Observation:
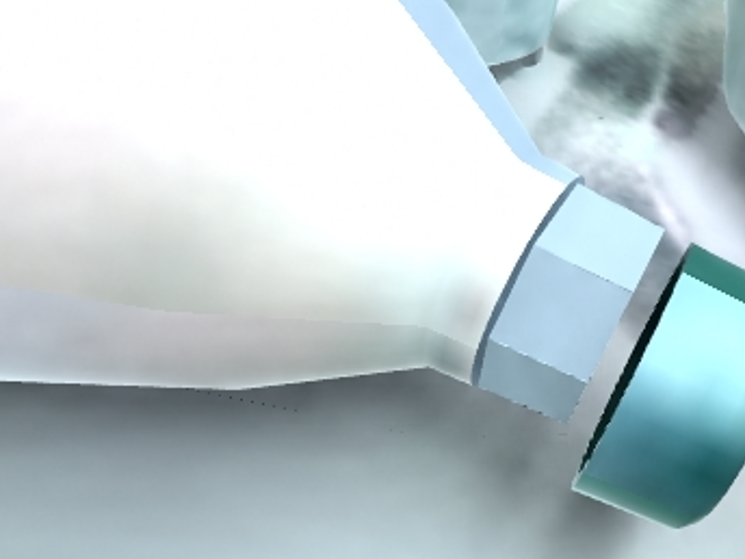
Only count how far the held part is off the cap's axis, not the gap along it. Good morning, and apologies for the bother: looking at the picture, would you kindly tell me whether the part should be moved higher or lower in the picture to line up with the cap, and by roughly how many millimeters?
Lower, by 3.9 mm
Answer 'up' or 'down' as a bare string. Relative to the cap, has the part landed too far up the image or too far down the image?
up
